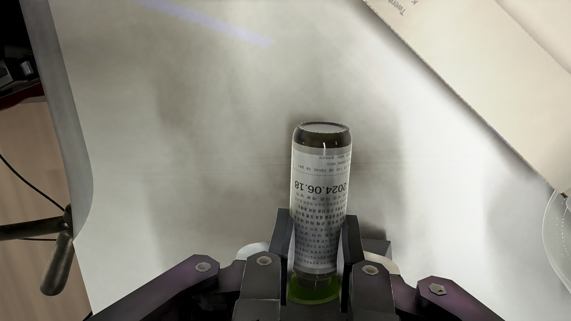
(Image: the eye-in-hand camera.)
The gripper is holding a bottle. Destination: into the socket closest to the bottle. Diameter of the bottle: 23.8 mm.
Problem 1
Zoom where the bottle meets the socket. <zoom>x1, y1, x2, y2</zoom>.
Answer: <zoom>220, 51, 490, 321</zoom>
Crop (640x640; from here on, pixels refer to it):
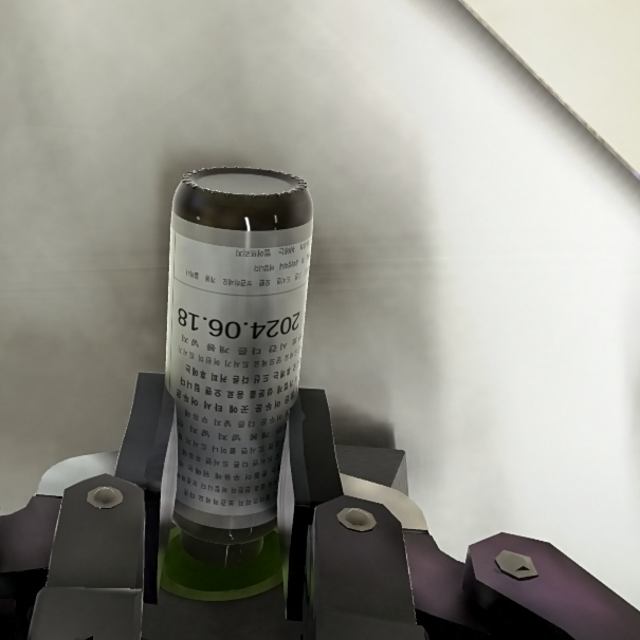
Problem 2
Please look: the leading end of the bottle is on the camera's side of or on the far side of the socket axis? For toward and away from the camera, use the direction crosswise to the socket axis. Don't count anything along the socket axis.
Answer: camera's side
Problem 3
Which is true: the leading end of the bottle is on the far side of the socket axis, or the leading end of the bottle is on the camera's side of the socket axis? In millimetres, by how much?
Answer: camera's side, 1.5 mm
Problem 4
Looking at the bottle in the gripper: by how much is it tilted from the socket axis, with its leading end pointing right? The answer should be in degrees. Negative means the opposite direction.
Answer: -9
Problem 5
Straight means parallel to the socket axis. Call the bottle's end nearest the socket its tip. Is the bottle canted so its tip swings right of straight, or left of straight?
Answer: Left
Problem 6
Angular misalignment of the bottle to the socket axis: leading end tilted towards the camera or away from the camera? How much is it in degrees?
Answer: away, 7°
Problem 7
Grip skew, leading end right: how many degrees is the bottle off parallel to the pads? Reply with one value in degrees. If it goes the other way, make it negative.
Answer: +1
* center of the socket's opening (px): x=223, y=553
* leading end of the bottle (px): x=221, y=539
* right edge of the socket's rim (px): x=287, y=546
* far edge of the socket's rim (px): x=219, y=521
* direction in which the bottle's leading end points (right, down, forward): [-0.03, 0.95, 0.32]
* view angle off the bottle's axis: 53°
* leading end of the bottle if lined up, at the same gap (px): x=221, y=535
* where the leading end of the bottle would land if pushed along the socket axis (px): x=223, y=557
